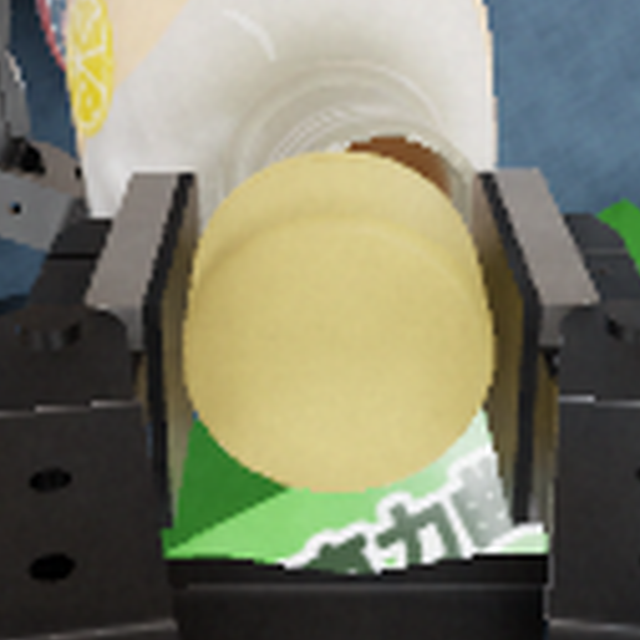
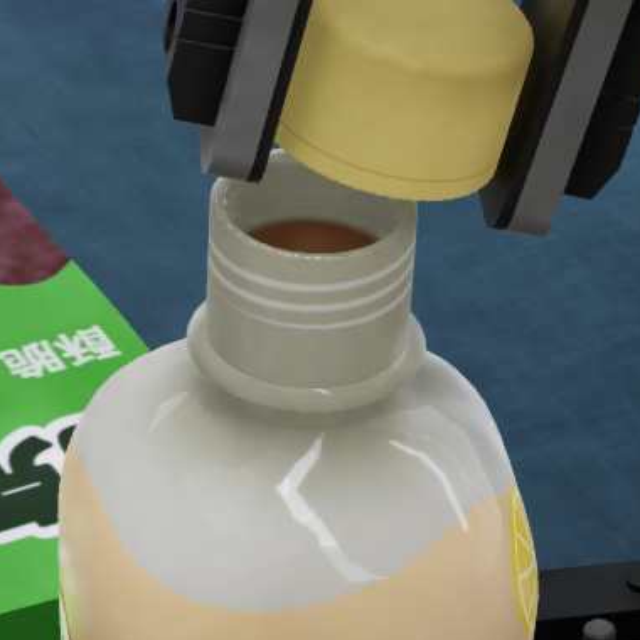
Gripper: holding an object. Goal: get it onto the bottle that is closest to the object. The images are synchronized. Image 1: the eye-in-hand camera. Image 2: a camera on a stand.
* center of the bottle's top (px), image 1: (381, 234)
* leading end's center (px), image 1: (335, 284)
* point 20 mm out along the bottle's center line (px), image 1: (433, 301)
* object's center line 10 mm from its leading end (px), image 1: (337, 325)
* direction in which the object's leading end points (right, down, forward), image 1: [0.00, -0.40, 0.92]
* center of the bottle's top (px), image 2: (314, 201)
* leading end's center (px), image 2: (375, 134)
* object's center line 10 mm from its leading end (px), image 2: (397, 64)
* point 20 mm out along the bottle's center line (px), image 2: (321, 61)
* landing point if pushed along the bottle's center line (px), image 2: (372, 192)
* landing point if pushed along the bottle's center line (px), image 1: (318, 256)

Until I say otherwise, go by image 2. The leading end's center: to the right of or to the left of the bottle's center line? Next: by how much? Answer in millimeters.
7.2 mm right

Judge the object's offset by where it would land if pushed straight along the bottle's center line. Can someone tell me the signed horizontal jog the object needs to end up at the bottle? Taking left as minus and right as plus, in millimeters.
-7.2 mm

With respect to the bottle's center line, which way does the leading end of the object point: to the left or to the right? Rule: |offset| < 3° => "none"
left

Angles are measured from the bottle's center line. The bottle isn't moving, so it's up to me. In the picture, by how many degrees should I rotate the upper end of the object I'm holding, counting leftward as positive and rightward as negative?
12°

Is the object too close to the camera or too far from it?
Too far

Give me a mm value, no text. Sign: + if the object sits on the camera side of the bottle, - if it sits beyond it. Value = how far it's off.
-2.8

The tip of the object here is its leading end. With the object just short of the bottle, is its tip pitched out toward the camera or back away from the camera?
Out toward the camera

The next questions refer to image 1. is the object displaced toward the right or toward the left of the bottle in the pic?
toward the left
